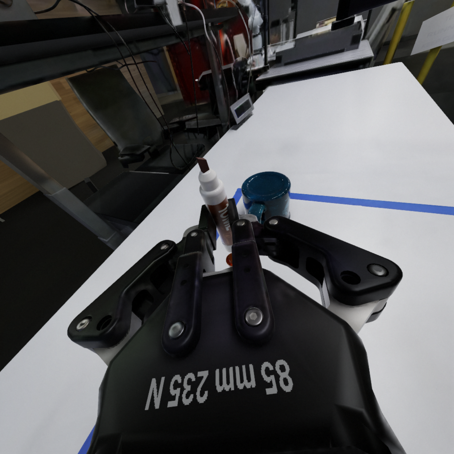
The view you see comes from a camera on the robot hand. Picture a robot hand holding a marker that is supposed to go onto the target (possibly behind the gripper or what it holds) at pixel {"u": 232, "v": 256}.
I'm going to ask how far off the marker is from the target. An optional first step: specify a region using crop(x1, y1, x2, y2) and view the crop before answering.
crop(180, 200, 280, 300)
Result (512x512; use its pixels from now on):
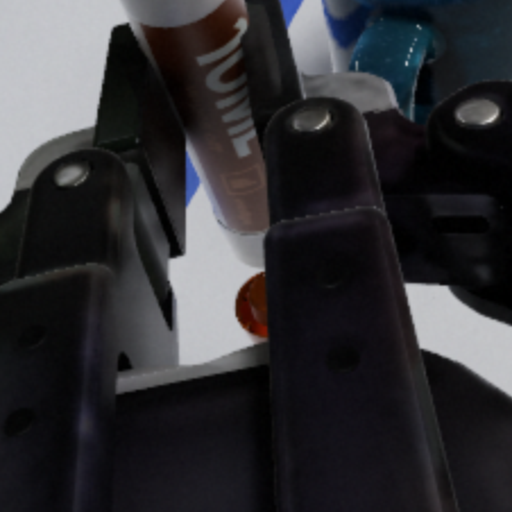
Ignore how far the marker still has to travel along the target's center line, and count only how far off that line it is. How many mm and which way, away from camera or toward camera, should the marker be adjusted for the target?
2.1 mm toward the camera.
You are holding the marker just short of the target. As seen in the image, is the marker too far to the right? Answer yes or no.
Yes
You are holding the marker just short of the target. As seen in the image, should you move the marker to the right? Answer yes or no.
No
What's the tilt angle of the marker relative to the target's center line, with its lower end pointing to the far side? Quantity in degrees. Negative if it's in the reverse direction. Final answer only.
9
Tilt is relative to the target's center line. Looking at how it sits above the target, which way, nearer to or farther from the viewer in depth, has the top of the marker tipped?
Toward the viewer
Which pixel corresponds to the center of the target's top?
[267, 290]
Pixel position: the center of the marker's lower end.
[266, 232]
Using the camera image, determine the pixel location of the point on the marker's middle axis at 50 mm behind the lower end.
[220, 103]
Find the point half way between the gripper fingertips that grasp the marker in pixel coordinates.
[209, 58]
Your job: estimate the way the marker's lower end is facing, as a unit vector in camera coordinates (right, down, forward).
[0.19, 0.54, 0.82]
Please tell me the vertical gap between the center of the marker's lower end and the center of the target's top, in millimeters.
18.7 mm
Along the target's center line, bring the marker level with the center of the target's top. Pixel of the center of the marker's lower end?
[282, 277]
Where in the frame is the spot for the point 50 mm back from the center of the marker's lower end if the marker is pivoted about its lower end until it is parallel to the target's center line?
[211, 74]
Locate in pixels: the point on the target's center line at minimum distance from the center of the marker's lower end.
[251, 246]
